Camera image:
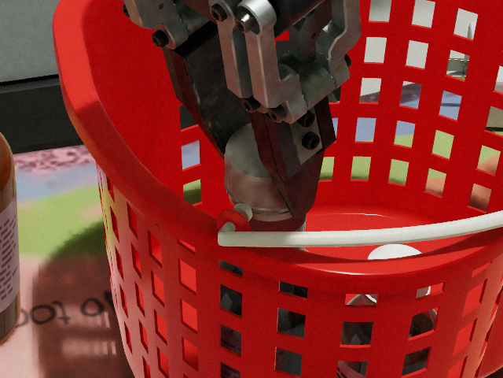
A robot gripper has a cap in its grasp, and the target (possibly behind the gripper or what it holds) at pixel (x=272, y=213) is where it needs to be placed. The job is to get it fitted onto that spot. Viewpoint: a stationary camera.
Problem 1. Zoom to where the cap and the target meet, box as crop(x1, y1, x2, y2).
crop(200, 120, 340, 260)
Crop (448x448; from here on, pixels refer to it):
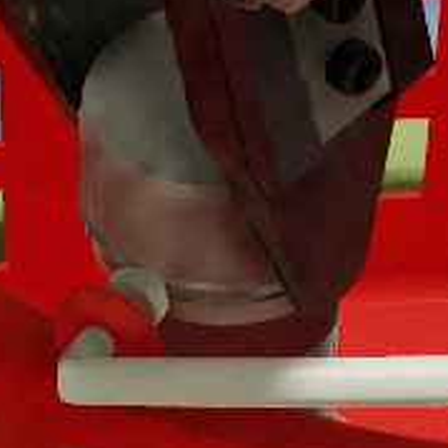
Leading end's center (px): (231, 227)
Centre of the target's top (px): (232, 300)
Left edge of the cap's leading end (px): (90, 228)
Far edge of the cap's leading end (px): (236, 130)
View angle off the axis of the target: 51.2°
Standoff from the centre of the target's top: 0.70 cm
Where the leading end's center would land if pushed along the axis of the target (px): (228, 282)
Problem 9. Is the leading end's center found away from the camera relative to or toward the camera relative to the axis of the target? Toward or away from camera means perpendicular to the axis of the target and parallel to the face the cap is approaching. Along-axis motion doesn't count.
Away
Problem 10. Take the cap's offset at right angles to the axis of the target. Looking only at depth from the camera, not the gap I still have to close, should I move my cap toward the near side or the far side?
Toward the near side.
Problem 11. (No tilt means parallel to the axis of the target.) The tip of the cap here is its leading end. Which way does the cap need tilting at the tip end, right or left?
Left
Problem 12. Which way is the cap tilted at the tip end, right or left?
Right
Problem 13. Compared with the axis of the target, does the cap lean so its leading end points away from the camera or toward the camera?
Away
